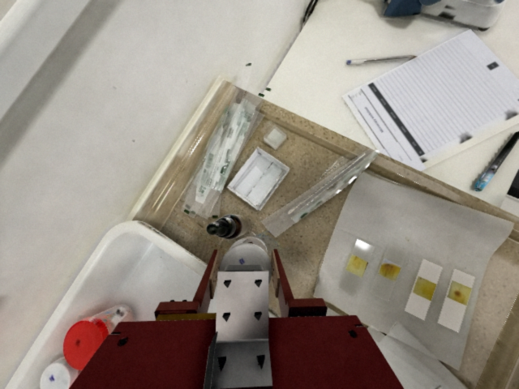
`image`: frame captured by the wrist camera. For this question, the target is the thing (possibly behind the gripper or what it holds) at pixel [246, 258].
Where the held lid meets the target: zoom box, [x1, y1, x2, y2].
[190, 200, 300, 310]
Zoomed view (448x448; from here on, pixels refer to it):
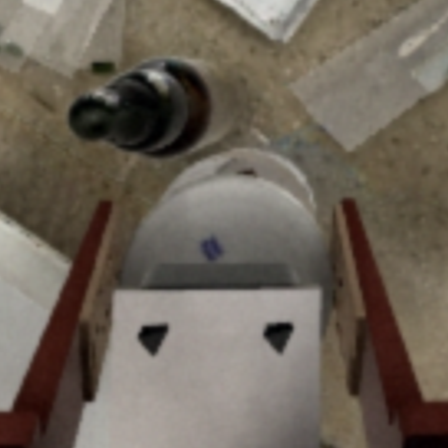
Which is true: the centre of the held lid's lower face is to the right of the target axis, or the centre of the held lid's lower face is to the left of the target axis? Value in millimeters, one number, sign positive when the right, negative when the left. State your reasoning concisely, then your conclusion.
Leading end at (227, 279), target at (231, 238)
Gap along the axis ≈ 29.8 mm
Pushed straight on, it lands at (245, 251)
Its miss has a component of 14.7 px to the right
Scale that way ≈ 3.26 px/mm
Offset = 14.7 / 3.26 = 4.5 mm
Answer: 4.5
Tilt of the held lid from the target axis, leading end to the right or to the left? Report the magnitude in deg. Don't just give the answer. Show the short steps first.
Leading end at (227, 279)
10 mm back along its center line: (226, 292)
If it were straight, that would be at (219, 291)
The difference has a component of 6.9 px to the right
At about 4.01 px/mm, that's 6.9 / 4.01 = 1.7 mm
Its back end leans asin(1.7 / 10) = 10° that way, so its leading end points to the left
Answer: 10 degrees left
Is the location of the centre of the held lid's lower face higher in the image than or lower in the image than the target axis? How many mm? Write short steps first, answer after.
Leading end at (227, 279), target at (231, 238)
Gap along the axis ≈ 29.8 mm
Pushed straight on, it lands at (245, 251)
Its miss has a component of 12.5 px toward the bottom of the picture
Scale that way ≈ 3.45 px/mm
Offset = 12.5 / 3.45 = 3.6 mm
Answer: 3.6 mm lower
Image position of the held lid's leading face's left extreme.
(121, 282)
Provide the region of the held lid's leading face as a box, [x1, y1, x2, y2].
[122, 172, 330, 390]
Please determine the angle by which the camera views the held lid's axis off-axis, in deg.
16
